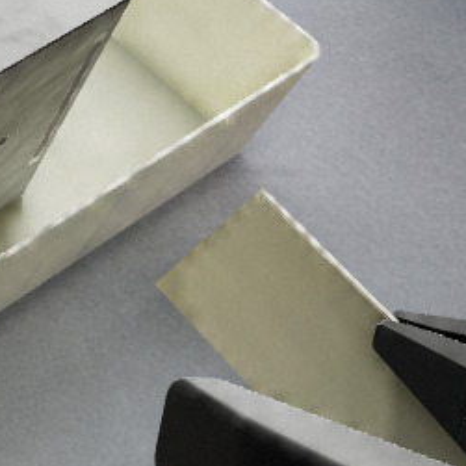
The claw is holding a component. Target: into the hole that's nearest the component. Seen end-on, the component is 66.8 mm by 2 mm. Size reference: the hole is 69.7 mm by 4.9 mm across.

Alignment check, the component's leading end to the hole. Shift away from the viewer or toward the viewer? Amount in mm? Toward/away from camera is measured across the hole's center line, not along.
Can't tell exactly from this view: somewhere between 16.0 mm toward and 5.0 mm toward. A closer look or another angle would help.

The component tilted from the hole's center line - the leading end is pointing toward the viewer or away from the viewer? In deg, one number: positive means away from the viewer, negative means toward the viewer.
-4

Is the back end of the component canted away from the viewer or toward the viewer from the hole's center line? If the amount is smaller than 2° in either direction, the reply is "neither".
Away

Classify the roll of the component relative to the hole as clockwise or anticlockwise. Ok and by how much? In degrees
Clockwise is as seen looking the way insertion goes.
Clockwise, 5°

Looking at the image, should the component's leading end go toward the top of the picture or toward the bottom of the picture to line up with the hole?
Up

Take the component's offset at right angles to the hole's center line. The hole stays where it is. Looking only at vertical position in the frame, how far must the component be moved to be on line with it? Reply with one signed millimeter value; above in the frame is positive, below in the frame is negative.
+1.5 mm

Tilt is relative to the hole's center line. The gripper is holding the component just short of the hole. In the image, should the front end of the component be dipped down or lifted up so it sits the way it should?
down

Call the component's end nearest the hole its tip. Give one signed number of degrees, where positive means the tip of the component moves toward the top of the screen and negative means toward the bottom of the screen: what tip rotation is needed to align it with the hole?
-3
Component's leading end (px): (204, 238)
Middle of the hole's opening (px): (64, 103)
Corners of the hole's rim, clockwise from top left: (93, 44), (103, 38), (39, 154), (31, 159)
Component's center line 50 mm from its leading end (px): (313, 350)
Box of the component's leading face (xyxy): [153, 187, 263, 283]
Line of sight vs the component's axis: 87°
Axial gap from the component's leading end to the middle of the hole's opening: 68.4 mm
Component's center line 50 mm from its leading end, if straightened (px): (319, 345)
